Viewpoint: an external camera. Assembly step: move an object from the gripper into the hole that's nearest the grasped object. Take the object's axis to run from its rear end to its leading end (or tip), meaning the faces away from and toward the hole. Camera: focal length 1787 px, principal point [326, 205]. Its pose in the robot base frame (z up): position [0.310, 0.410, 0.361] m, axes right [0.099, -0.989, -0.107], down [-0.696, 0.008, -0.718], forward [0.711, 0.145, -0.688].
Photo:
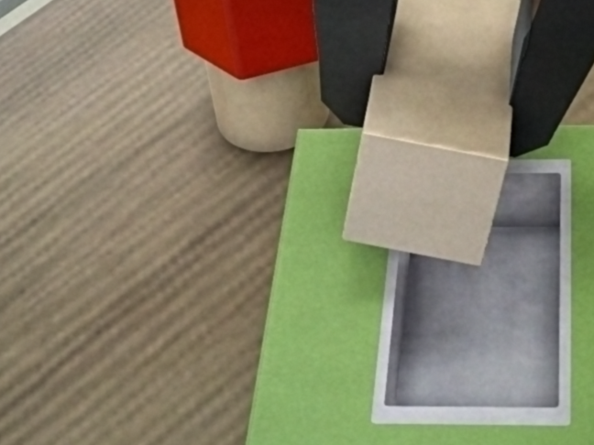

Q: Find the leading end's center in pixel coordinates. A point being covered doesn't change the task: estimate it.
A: [423, 165]
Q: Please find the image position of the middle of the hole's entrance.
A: [477, 282]
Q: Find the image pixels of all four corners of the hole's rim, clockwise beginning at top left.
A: [406, 174], [560, 172], [558, 407], [383, 406]
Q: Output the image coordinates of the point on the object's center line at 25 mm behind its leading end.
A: [444, 73]
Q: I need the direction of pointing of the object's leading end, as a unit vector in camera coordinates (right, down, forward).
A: [-0.14, 0.78, 0.61]
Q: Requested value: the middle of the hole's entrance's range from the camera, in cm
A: 38.4 cm
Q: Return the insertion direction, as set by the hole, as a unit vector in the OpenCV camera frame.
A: [0.11, 0.72, 0.69]
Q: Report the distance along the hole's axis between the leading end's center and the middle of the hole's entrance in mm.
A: 9.8 mm
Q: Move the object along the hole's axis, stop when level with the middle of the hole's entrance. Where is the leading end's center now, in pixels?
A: [426, 197]
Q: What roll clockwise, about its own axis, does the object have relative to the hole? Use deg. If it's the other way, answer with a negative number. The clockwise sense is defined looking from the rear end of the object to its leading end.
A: 2
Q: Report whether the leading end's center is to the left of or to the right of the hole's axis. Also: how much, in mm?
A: left, 9.6 mm
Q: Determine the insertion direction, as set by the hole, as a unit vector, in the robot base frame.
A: [0.00, 0.00, -1.00]
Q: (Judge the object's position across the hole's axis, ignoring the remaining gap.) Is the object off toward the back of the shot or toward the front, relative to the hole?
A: Toward the back
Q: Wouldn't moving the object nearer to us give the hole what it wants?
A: Yes
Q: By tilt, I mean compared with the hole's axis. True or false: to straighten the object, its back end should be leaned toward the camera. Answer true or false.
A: true
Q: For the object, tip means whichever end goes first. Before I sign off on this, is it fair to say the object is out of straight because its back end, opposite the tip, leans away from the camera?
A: Yes
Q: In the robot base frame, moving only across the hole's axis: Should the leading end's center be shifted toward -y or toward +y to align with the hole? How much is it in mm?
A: -y, 12.5 mm
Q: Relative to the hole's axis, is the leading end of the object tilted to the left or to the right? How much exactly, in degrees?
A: left, 14°
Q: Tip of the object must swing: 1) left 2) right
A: 2
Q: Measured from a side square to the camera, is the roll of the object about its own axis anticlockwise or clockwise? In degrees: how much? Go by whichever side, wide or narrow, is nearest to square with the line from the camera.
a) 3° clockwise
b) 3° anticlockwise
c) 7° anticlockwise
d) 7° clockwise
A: b
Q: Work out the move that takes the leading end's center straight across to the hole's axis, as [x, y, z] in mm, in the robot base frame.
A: [-26.5, -12.5, 0.0]
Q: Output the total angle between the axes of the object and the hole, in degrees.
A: 15°
